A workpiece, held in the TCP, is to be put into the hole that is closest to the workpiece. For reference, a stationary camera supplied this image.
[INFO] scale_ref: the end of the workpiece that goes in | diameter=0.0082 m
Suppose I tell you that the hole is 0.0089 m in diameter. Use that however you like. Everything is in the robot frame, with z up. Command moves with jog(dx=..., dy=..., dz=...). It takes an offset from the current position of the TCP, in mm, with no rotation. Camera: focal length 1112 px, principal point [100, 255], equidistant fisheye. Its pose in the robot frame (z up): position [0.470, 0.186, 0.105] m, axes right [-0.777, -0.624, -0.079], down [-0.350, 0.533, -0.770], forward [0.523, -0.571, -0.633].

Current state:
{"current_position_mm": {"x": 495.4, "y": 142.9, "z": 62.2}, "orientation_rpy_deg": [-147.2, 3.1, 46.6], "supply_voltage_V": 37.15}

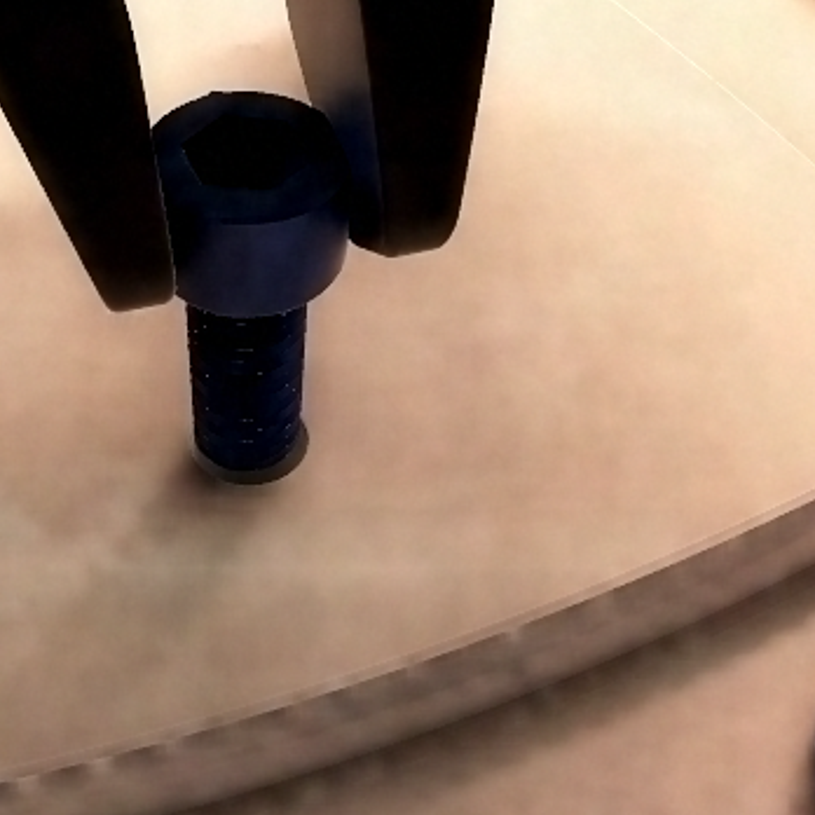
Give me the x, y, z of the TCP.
{"x": 495.4, "y": 142.9, "z": 62.2}
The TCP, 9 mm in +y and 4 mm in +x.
jog(dx=4.0, dy=9.0, dz=0.0)
